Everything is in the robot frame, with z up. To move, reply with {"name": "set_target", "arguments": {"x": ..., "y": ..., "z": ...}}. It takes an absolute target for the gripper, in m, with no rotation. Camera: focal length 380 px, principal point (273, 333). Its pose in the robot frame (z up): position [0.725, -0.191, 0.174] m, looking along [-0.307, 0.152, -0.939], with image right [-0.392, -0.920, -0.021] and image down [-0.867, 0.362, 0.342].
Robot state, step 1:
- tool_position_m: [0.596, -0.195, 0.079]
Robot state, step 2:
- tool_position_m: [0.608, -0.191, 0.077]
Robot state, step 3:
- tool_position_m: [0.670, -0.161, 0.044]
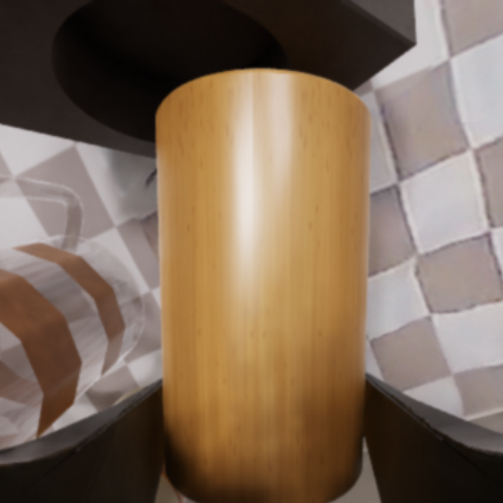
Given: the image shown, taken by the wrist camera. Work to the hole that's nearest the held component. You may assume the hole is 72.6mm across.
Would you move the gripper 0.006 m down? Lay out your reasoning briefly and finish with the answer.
Now at [0.670, -0.161, 0.044]
Move by [0.000, 0.000, -0.006]
x: 0.670 + 0.000 = 0.670
y: -0.161 + 0.000 = -0.161
z: 0.044 - 0.006 = 0.038
Answer: {"name": "set_target", "arguments": {"x": 0.670, "y": -0.161, "z": 0.038}}

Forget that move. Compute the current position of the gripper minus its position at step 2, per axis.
[0.062, 0.030, -0.033]

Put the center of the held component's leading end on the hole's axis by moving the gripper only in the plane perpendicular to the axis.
{"name": "set_target", "arguments": {"x": 0.681, "y": -0.137, "z": 0.052}}
